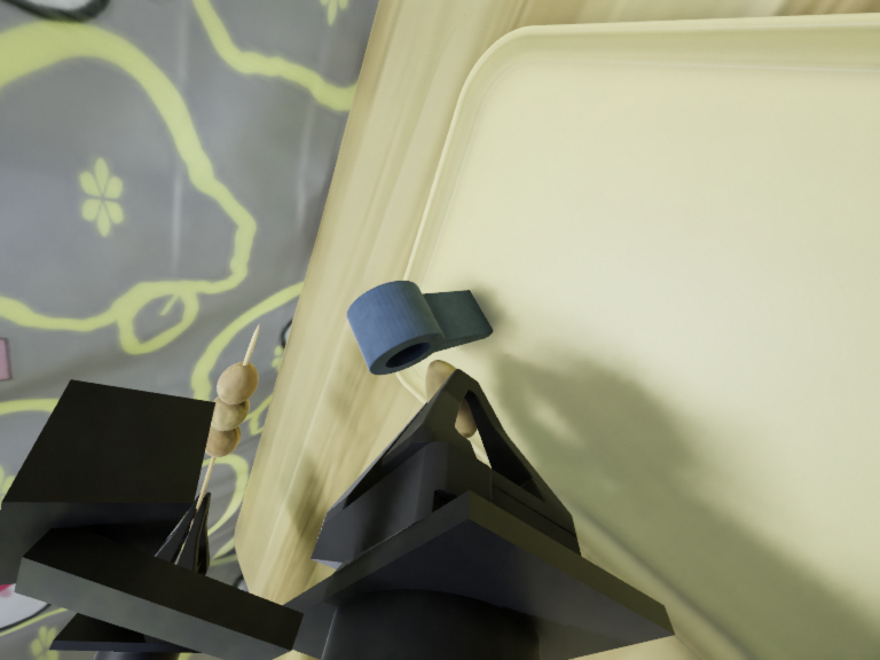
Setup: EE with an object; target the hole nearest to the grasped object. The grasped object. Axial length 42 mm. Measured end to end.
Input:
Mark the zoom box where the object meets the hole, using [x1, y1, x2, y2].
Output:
[310, 300, 500, 490]
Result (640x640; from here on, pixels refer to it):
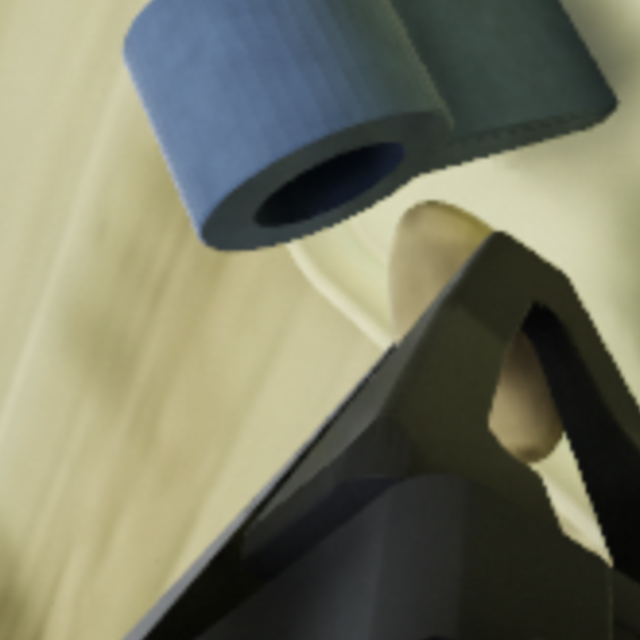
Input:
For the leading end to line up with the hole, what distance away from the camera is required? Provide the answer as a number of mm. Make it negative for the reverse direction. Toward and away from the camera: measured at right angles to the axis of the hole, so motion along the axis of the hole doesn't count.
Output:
-8
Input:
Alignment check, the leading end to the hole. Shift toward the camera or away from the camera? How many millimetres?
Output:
8 mm toward
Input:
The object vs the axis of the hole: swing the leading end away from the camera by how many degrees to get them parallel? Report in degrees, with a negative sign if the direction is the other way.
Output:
+1.8
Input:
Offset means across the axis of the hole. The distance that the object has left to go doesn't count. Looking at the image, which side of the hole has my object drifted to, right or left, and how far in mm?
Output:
Right, 10 mm
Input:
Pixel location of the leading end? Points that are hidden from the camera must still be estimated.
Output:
[415, 204]
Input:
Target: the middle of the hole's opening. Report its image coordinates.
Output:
[330, 185]
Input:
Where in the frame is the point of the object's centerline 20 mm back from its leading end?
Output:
[473, 321]
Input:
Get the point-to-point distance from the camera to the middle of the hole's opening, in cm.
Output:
17.8 cm
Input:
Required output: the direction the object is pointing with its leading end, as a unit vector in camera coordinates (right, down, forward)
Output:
[-0.44, -0.85, 0.31]
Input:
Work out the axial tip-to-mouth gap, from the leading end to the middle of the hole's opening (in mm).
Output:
6
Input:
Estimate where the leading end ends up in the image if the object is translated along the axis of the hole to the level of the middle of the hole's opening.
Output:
[398, 170]
